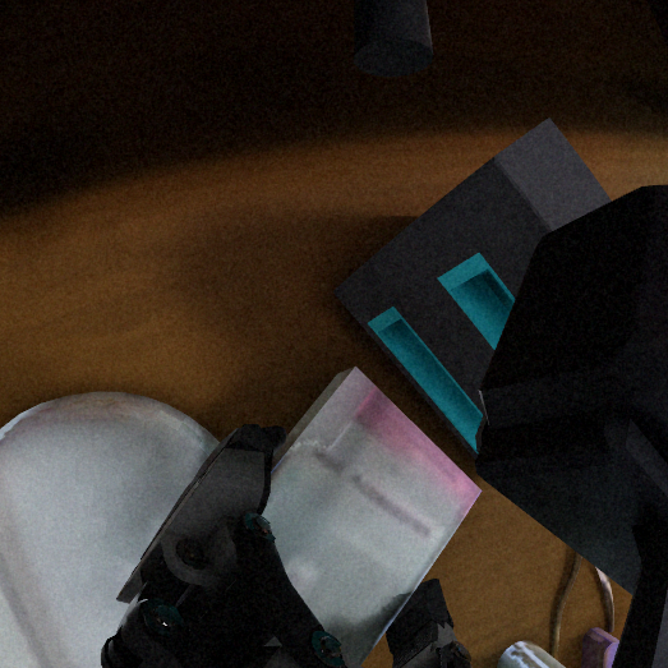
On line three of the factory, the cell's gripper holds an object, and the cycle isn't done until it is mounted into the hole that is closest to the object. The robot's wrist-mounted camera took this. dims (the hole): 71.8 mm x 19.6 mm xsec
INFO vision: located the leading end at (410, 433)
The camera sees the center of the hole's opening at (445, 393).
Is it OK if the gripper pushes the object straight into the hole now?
No. Swing the object's tail end 3° left and 6° to the near side, pivoting on its leading end. Move the object 1.9 mm to the near side. Then guide it straight in.

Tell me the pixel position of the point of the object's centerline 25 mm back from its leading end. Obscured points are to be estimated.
(372, 483)

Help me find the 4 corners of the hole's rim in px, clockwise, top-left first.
(377, 332), (400, 318), (511, 454), (482, 457)

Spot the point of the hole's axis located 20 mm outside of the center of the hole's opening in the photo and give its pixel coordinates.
(416, 427)

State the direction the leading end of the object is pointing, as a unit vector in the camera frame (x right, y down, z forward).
[0.59, -0.73, 0.35]

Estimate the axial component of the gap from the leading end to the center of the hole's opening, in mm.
22.7

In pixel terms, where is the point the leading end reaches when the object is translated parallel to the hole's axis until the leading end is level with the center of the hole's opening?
(443, 394)

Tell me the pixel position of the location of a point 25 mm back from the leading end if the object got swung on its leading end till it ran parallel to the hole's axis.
(371, 479)

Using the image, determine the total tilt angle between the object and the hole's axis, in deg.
7
